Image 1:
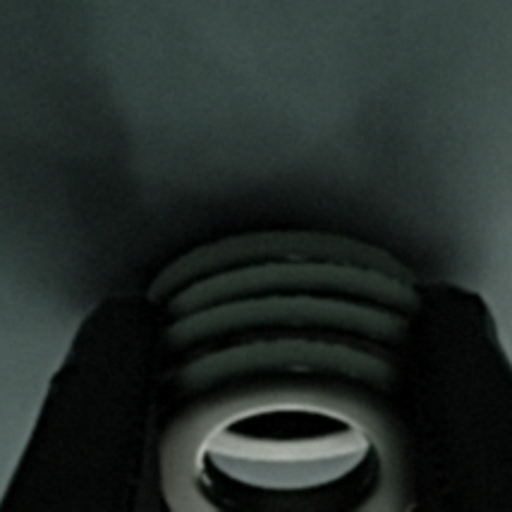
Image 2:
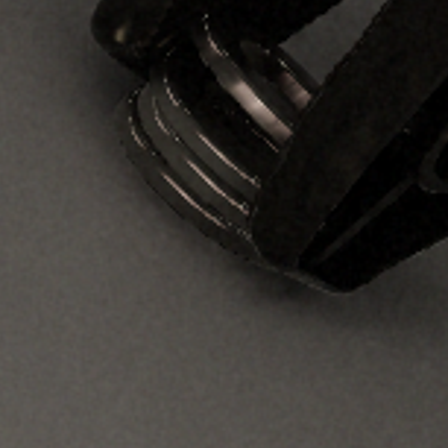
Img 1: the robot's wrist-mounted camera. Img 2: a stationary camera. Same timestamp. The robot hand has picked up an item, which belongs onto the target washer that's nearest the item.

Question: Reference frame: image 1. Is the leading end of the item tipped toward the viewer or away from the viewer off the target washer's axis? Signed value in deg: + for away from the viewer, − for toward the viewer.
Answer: 10
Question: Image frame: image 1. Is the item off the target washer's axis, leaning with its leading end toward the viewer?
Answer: No
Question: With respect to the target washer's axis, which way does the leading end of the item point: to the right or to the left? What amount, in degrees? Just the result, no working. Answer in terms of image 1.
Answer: 0 degrees
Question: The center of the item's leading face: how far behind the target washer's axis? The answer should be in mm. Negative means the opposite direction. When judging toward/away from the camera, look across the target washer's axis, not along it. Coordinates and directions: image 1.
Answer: 0.5
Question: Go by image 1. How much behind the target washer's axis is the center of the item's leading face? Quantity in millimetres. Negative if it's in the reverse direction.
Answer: 0.5
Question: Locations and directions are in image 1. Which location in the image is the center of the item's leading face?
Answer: (286, 436)
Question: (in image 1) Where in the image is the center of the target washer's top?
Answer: (286, 400)
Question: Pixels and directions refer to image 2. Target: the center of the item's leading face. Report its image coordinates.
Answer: (275, 107)
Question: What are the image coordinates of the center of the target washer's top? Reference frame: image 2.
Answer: (263, 127)
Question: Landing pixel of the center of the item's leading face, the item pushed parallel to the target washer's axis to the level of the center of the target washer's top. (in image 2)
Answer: (260, 126)
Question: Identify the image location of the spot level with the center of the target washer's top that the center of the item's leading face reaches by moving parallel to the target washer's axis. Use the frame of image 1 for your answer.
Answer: (285, 403)
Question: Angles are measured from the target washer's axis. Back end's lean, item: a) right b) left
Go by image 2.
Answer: a
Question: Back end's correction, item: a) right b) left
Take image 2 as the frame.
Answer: b
